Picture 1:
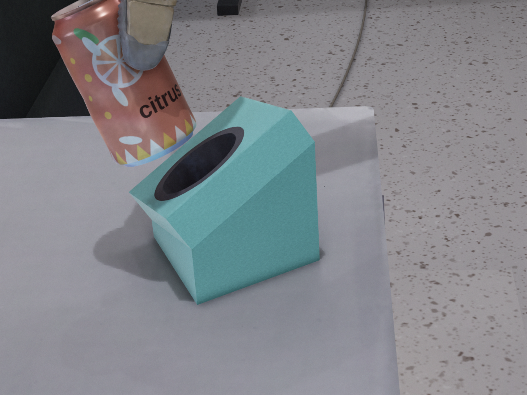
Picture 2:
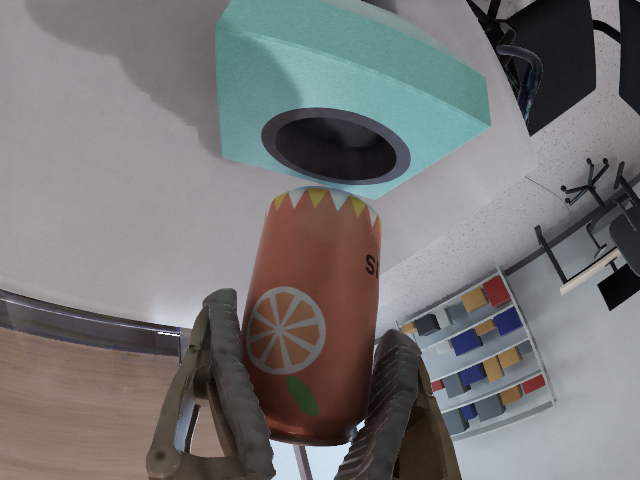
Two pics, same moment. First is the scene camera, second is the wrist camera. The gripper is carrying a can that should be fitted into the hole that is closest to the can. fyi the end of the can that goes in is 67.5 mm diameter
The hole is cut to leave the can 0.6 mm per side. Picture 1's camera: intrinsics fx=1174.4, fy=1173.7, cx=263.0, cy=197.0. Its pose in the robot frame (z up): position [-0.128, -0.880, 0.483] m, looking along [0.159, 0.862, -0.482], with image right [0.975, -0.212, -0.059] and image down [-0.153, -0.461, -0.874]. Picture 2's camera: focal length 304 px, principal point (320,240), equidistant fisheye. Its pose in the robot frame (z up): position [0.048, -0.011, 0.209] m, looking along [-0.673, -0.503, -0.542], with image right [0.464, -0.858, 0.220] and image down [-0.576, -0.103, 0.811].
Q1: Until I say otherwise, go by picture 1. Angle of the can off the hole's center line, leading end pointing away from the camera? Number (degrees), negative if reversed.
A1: -1

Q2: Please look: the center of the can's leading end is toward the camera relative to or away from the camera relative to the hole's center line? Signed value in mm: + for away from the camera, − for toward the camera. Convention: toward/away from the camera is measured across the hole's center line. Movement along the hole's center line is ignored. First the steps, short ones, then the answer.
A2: Picture 1: leading end at (159,149), hole at (198,163)
Picture 2: leading end at (324,212), hole at (334,153)
Let g be the gap along the axis, d the offset away from picture 1's camera, and s the offset to the right in picture 1
s ≈ -16.9 mm
In picture 1 it looks 26.0 mm out along the axis: 0.96 g + 0.29 d = 26.0
In picture 2 it looks 0.8 mm across the axis (right is positive): -0.94 d + 0.34 s = 0.8
Solving: g = 29.2 mm, d = -7.0 mm
So: -7.0

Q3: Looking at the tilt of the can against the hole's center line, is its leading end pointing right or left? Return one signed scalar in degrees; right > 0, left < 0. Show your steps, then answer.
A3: Leading end at (159,149)
50 mm back along its center line: (129,89)
If it were straight, that would be at (116,97)
The difference has a component of 15.2 px right
At about 1.38 px/mm, that's 15.2 / 1.38 = 11.0 mm
Its back end leans asin(11.0 / 50) = 13° that way, so its leading end points left
So: -13
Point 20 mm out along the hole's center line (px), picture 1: (182,143)
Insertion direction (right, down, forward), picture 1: [0.58, 0.74, 0.35]
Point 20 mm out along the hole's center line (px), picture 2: (328,186)
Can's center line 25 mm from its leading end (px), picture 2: (318,251)
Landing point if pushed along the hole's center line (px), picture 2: (333,167)
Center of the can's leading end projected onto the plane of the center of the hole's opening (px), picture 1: (183,179)
